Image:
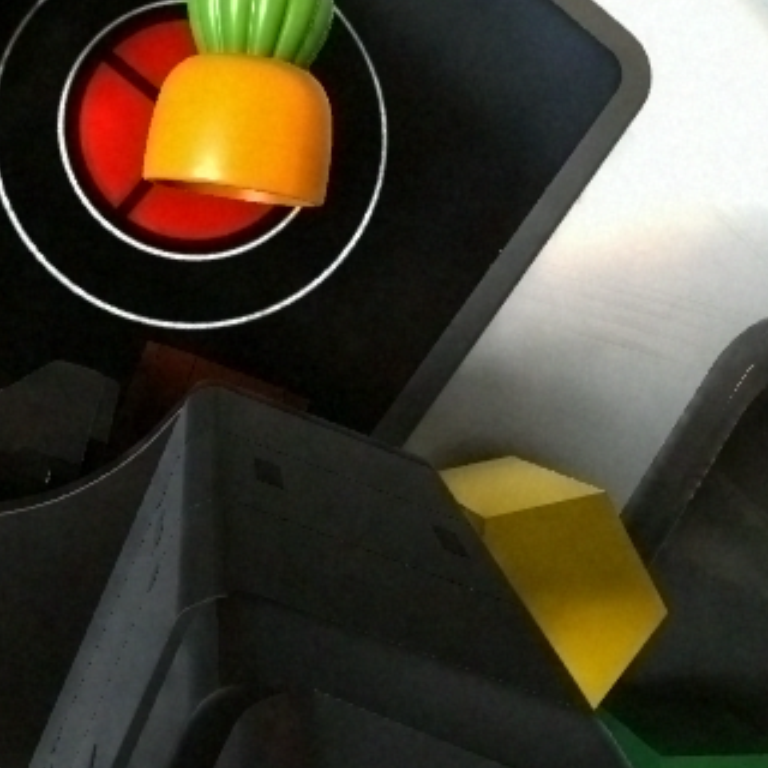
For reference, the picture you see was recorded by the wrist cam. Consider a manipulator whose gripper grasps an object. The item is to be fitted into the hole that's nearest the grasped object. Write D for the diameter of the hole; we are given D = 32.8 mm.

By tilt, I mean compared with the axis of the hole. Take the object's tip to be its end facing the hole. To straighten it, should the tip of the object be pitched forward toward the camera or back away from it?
The tip should be pitched forward toward the camera.
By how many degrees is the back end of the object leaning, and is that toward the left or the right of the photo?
13°, toward the left.
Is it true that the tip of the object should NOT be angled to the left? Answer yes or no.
no
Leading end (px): (230, 369)
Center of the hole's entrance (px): (233, 192)
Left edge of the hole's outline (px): (151, 180)
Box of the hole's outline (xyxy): [153, 179, 313, 205]
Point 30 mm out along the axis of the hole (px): (211, 338)
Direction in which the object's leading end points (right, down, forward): [0.35, -0.91, 0.24]
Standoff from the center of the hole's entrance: 0.0334 m
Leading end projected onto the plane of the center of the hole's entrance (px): (256, 191)
